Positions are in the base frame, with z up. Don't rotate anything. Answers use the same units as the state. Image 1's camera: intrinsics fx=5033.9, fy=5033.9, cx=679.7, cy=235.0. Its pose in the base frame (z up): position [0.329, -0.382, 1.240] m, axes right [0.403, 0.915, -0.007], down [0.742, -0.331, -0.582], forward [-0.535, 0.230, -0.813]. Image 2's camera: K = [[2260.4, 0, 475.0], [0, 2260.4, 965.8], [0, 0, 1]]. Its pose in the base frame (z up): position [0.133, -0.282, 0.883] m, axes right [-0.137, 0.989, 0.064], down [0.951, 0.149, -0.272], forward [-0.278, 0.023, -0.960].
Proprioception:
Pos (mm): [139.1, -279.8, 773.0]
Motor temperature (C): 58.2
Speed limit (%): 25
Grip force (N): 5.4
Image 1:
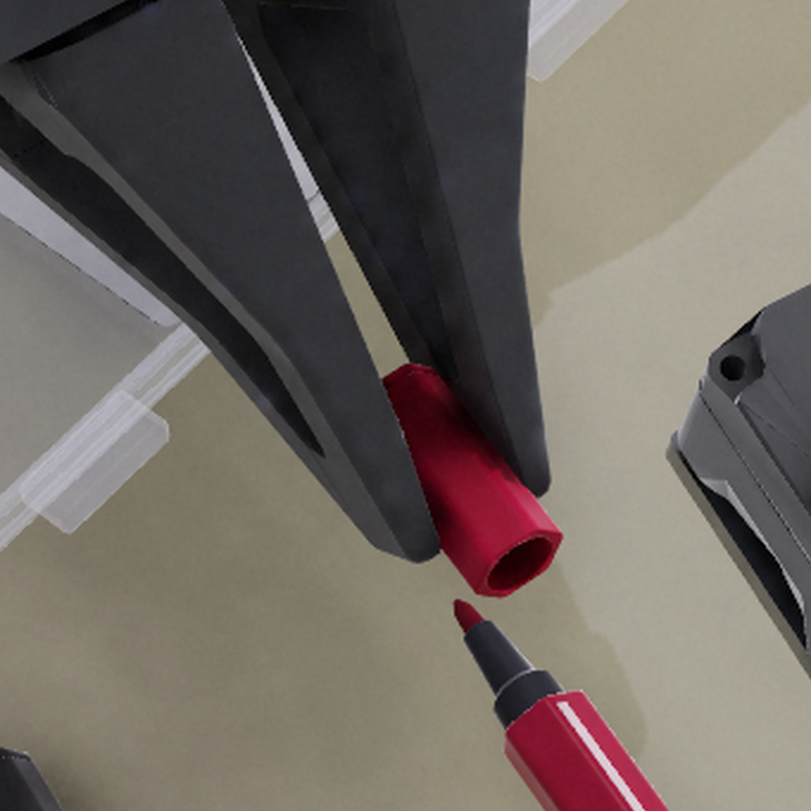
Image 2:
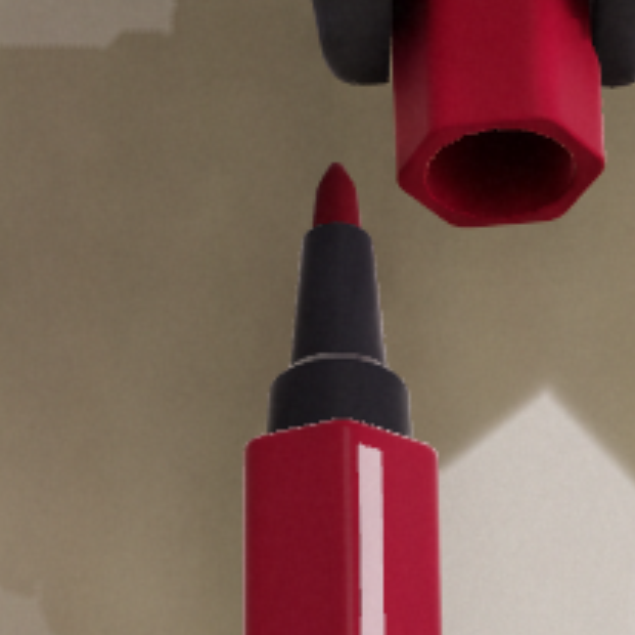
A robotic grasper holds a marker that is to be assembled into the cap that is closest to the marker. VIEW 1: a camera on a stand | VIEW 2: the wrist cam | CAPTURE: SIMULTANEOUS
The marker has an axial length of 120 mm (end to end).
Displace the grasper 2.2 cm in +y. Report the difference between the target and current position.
[0.0, 22.0, 0.0]
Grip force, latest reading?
5.4 N
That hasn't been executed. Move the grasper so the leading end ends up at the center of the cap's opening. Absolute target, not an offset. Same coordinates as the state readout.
[136.0, -271.1, 769.8]
